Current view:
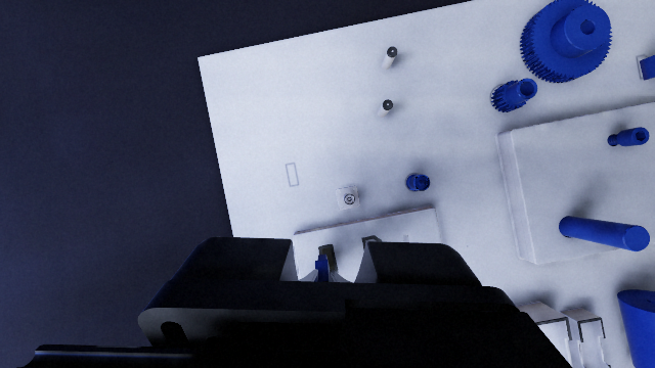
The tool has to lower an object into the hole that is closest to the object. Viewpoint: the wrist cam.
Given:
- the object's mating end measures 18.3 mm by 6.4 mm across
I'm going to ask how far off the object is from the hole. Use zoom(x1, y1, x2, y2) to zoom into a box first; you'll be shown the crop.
zoom(290, 200, 400, 310)
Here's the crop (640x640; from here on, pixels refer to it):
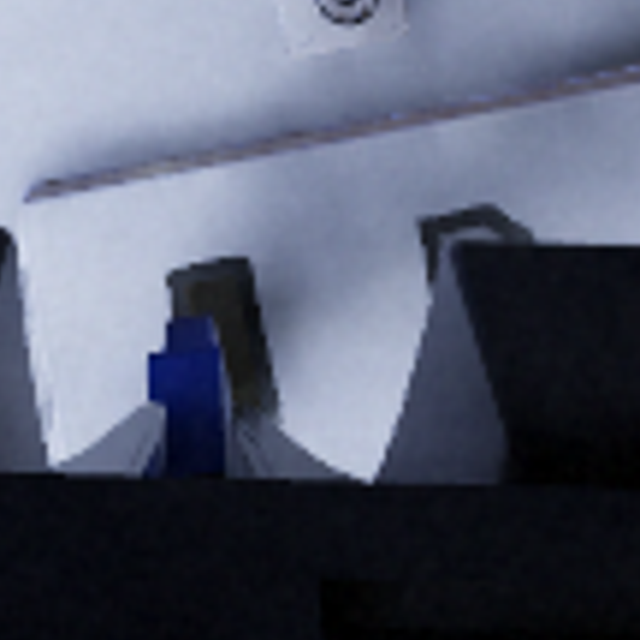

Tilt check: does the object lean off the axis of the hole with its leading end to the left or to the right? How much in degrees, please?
Left, 1°

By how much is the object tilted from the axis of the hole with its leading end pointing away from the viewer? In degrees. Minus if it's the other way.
-12

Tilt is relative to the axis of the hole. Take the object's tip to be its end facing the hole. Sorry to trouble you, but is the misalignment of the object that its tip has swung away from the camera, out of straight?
No

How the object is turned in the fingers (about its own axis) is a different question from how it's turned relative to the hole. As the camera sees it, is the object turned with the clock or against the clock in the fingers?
against

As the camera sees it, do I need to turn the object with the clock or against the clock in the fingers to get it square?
with

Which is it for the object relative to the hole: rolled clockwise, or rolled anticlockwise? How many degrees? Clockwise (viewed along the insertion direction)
Clockwise, 1°

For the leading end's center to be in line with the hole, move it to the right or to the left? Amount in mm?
Right, 2.9 mm

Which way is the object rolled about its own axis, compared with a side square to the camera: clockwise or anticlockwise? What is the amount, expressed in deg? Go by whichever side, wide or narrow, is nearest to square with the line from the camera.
Anticlockwise, 12°

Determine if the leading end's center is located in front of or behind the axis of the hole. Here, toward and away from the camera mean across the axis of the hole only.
Behind

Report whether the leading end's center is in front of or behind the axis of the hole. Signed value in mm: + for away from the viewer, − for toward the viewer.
2.9

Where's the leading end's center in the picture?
(200, 377)

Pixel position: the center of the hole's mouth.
(223, 348)

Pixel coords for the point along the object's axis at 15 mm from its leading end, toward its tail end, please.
(197, 449)

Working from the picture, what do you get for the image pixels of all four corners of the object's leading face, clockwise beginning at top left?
(165, 320), (212, 313), (235, 433), (188, 440)

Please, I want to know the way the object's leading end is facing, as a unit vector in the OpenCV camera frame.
[0.01, -0.21, 0.98]

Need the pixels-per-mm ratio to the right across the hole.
7.2

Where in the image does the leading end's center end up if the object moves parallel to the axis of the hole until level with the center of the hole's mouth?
(201, 368)

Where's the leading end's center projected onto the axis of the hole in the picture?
(222, 357)
